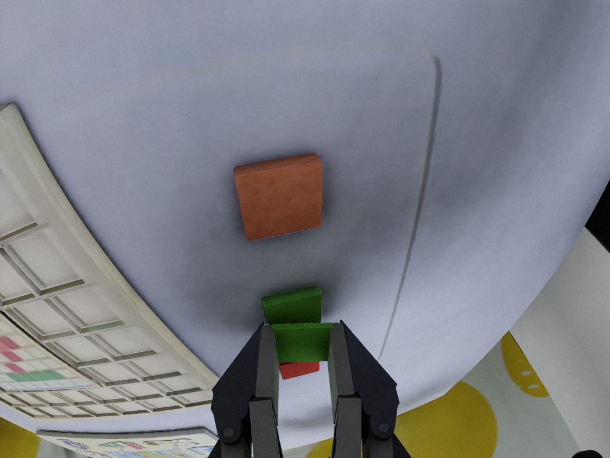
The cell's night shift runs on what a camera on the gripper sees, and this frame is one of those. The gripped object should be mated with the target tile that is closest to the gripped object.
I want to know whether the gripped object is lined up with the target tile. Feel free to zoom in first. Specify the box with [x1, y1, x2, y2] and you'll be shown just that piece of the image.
[230, 270, 360, 400]
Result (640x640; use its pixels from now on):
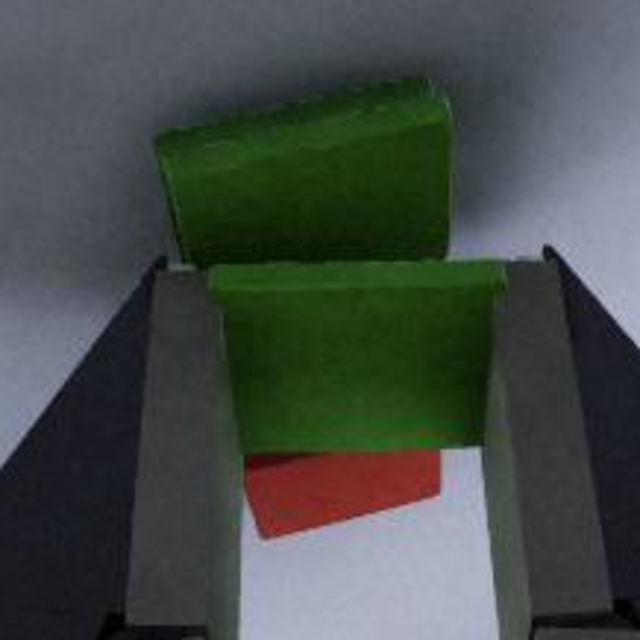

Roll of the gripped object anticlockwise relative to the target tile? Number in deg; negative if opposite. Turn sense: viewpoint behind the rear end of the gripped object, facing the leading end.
-3.7

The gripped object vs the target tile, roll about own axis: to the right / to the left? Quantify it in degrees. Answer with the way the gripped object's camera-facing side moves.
right, 3.7 deg

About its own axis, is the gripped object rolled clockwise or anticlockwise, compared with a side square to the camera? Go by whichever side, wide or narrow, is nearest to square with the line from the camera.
clockwise

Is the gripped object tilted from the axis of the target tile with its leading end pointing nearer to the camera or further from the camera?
further

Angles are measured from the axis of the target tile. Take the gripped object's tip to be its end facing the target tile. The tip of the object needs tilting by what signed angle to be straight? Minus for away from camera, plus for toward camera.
+12.7°

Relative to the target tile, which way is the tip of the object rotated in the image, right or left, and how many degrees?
Right, 11.1 degrees

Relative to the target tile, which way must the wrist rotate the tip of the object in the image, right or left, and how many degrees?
Left, 11.1 degrees

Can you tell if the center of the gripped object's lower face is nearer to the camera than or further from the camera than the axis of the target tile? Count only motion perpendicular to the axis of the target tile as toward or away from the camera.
further

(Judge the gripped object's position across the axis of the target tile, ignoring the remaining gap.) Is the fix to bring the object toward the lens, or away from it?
Toward the lens, 6 mm.
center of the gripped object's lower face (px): (356, 350)
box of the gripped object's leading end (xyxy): [208, 255, 504, 430]
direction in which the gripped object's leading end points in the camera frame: [-0.04, -0.52, 0.86]
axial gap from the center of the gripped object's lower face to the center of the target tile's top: 11 mm
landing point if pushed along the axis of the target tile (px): (327, 255)
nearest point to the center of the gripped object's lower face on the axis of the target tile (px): (349, 323)
